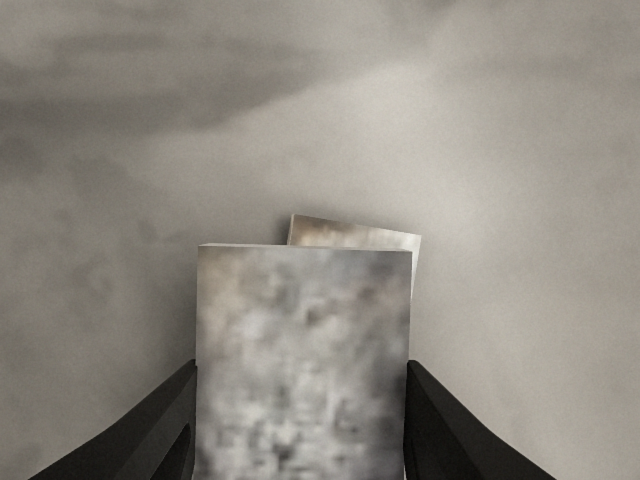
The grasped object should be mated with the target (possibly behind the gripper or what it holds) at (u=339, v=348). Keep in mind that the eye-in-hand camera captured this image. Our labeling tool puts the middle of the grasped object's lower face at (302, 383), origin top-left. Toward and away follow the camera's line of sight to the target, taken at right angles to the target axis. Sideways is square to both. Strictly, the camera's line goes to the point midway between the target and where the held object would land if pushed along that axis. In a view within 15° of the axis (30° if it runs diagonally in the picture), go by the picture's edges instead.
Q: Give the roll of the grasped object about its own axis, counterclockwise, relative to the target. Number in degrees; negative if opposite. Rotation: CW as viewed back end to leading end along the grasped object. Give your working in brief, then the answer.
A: Across its leading end, its midline runs from (206, 381) to (396, 385)
Matched to the target, that would run from (207, 369) to (395, 397)
So it's rolled about 8° counterclockwise
Answer: 8

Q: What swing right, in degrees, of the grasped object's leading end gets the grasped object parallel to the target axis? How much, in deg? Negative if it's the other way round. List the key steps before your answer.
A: Leading end at (302, 383)
10 mm back along its center line: (301, 398)
If it were straight, that would be at (307, 397)
The difference has a component of 5.5 px left
At about 4.2 px/mm, that's 5.5 / 4.2 = 1.3 mm
Its back end leans asin(1.3 / 10) = 7° that way, so its leading end points right
Answer: -7
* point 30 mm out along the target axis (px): (364, 379)
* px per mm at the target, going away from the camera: 3.0
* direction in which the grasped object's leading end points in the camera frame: [-0.02, -0.04, 1.00]
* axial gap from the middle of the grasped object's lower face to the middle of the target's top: 23.0 mm
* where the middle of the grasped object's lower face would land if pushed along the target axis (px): (293, 358)
